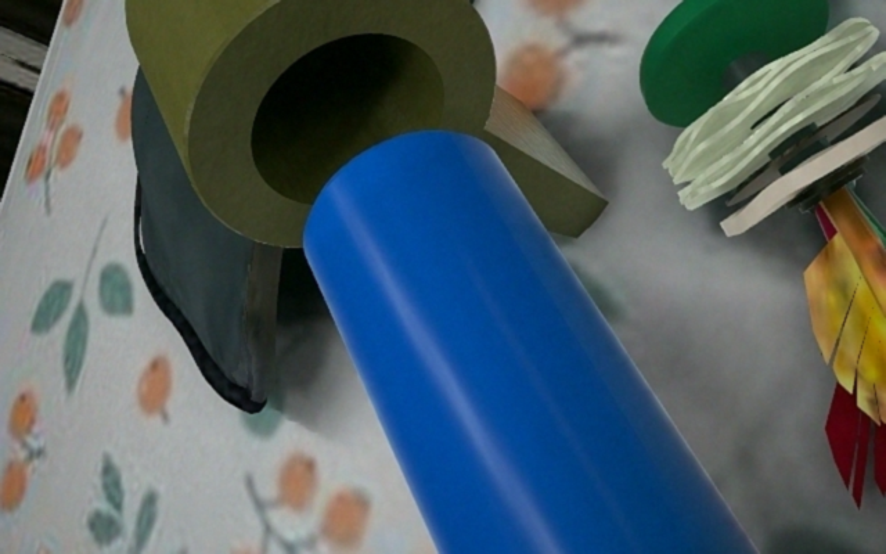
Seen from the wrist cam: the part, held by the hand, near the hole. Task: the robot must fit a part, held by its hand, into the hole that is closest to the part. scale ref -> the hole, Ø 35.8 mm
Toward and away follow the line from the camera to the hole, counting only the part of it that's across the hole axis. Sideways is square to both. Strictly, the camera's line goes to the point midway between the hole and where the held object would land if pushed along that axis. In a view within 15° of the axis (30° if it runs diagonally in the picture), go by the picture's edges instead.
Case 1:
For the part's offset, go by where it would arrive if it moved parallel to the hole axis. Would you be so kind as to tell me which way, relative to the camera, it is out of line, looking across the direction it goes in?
Away from the camera
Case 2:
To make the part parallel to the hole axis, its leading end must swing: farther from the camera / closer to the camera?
farther
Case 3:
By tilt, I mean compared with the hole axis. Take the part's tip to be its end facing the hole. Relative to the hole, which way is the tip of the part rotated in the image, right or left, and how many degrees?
Right, 3 degrees
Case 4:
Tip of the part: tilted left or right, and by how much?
Right by 3°
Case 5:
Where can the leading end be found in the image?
(399, 202)
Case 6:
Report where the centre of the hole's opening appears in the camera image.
(351, 125)
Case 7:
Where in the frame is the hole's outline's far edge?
(390, 185)
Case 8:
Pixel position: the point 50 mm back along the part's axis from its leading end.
(543, 465)
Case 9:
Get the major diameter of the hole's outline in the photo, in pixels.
207 px
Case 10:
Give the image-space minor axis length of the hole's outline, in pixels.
155 px
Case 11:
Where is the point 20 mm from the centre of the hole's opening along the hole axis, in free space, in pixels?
(398, 197)
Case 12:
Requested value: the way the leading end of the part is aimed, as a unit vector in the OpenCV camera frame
[-0.41, -0.75, 0.52]
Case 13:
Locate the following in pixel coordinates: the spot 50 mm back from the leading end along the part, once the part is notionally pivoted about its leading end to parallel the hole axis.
(555, 443)
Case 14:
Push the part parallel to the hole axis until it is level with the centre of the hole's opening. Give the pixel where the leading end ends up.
(355, 134)
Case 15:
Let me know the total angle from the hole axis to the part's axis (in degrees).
6 degrees
